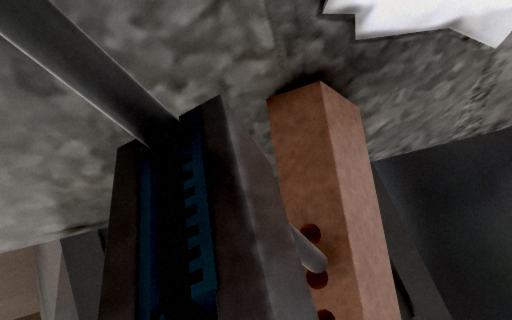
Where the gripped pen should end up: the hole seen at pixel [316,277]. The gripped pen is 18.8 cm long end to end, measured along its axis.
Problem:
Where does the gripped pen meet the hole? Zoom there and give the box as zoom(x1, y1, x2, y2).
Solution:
zoom(260, 200, 360, 300)
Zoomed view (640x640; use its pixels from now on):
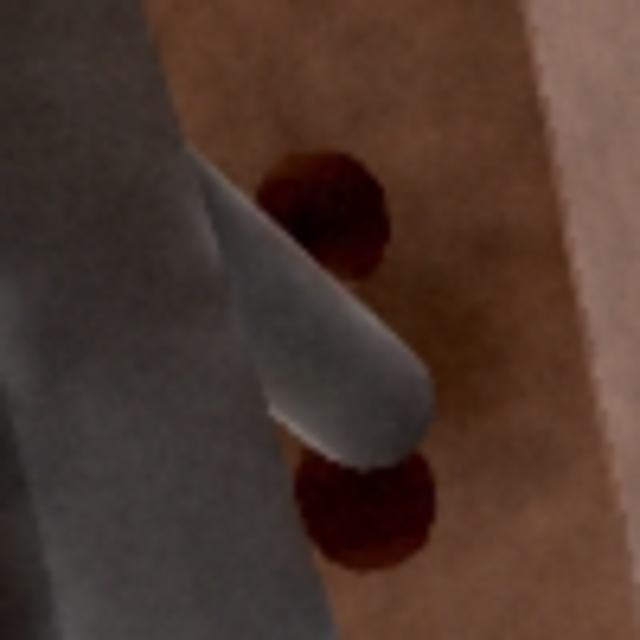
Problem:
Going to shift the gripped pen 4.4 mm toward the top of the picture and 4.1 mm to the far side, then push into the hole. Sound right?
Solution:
No. That move goes the wrong way. Swing the gripped pen's tail end 15 degrees toward the bottom of the picture and 9 degrees to the far side, pivoting on its leading end. Shift the gripped pen 4.4 mm toward the bottom of the picture and 4.1 mm to the far side. Then guide it straight in.
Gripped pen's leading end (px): x=379, y=411
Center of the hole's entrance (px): x=364, y=495
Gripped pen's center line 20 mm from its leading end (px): x=270, y=320
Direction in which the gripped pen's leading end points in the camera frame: [0.39, 0.42, 0.82]
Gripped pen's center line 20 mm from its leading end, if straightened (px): x=229, y=435
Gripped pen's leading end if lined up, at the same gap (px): x=330, y=502
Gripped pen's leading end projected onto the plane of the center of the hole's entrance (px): x=412, y=406
